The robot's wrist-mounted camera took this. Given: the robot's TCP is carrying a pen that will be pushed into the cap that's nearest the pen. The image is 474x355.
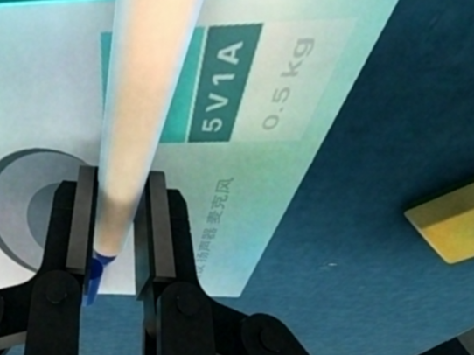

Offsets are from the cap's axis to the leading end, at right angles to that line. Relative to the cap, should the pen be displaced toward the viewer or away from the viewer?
Away from the viewer
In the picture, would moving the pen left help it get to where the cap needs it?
Yes
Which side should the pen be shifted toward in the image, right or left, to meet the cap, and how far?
Left, 6.4 mm
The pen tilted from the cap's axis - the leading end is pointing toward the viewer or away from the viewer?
away
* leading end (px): (104, 261)
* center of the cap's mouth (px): (90, 267)
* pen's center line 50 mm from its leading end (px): (115, 206)
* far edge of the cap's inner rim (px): (92, 257)
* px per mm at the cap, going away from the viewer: 1.6
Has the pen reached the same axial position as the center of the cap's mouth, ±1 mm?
no
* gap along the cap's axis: 13.0 mm
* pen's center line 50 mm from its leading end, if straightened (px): (121, 184)
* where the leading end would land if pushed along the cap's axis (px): (101, 275)
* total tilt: 12.2°
